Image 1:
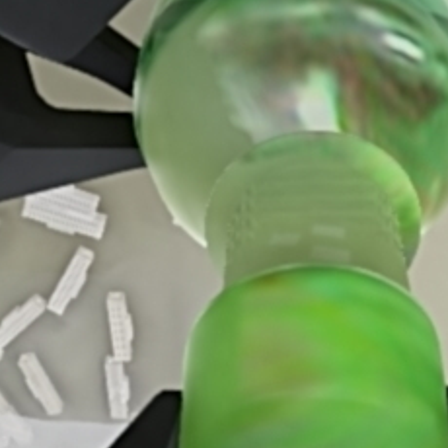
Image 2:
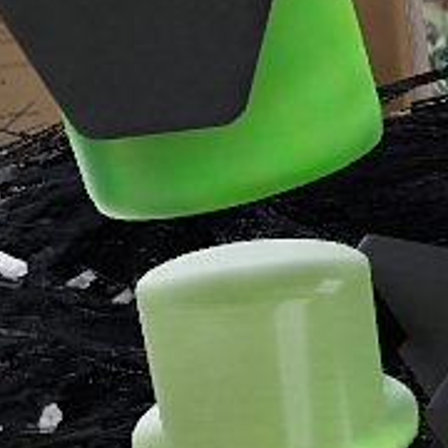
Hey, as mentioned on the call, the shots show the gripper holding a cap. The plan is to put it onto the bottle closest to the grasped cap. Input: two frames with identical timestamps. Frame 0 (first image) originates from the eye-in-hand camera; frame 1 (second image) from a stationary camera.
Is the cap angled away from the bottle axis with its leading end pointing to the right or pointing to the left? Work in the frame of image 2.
right

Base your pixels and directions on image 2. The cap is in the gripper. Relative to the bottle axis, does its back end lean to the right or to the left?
left

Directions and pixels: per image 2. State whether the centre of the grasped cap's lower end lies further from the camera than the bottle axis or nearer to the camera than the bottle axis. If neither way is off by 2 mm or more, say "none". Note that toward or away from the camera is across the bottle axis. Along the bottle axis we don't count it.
none

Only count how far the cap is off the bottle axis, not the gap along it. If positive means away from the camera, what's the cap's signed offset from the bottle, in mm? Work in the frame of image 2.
+1 mm

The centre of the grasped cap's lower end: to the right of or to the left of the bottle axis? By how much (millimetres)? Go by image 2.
0 mm
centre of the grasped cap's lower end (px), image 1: (312, 354)
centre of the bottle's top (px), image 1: (316, 301)
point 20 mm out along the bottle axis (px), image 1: (319, 404)
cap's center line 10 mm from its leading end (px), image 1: (314, 418)
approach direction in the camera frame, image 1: [0.05, -0.34, 0.94]
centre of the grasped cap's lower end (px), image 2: (239, 165)
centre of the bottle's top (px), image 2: (252, 273)
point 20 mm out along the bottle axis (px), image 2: (224, 77)
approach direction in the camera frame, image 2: [0.10, 0.91, 0.41]
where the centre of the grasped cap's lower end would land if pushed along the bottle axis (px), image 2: (254, 271)
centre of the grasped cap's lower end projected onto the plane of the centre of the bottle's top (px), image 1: (311, 300)
